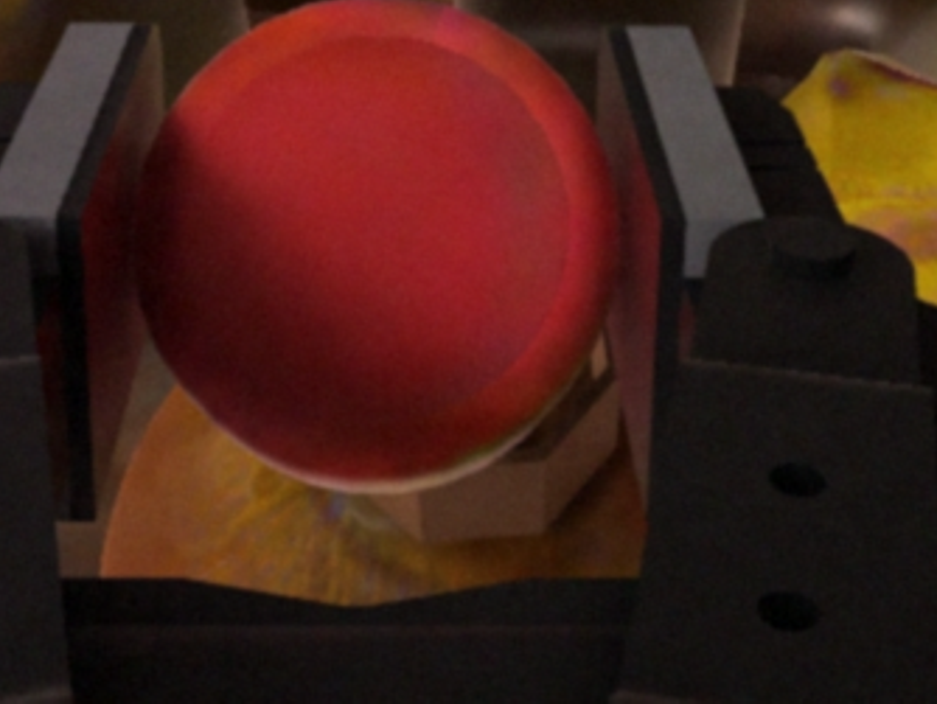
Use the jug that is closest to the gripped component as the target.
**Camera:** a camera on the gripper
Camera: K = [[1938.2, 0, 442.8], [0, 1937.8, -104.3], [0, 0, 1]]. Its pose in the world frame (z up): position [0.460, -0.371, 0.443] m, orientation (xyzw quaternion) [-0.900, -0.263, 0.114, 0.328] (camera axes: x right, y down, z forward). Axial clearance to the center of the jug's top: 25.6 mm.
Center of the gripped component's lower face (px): [379, 268]
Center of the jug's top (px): [468, 325]
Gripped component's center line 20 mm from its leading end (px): [379, 227]
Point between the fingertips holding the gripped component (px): [378, 165]
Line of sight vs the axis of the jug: 28.1 deg
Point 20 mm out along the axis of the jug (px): [463, 215]
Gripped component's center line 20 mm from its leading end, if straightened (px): [363, 132]
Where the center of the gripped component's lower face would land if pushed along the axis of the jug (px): [395, 408]
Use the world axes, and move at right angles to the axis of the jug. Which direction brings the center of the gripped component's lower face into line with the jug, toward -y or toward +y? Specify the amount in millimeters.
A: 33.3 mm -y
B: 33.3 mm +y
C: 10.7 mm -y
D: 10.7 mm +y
D
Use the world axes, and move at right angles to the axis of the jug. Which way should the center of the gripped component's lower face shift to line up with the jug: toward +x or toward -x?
+x
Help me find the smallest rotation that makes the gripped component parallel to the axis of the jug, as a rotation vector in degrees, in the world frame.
[-16, -15, 0]
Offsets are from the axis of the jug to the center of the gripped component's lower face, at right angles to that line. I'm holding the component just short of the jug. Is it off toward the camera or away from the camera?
It's off toward the camera.
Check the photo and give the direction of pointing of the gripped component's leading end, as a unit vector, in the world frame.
[-0.25, 0.27, -0.93]
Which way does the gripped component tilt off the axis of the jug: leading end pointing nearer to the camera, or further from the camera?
Further
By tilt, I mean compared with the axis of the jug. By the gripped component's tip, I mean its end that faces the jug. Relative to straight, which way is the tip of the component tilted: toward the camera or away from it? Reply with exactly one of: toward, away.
away
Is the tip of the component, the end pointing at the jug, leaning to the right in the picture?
No
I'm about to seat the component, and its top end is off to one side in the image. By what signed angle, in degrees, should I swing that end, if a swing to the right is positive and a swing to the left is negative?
-2.0°
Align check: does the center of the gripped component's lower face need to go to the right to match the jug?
Yes
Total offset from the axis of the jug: 10.7 mm
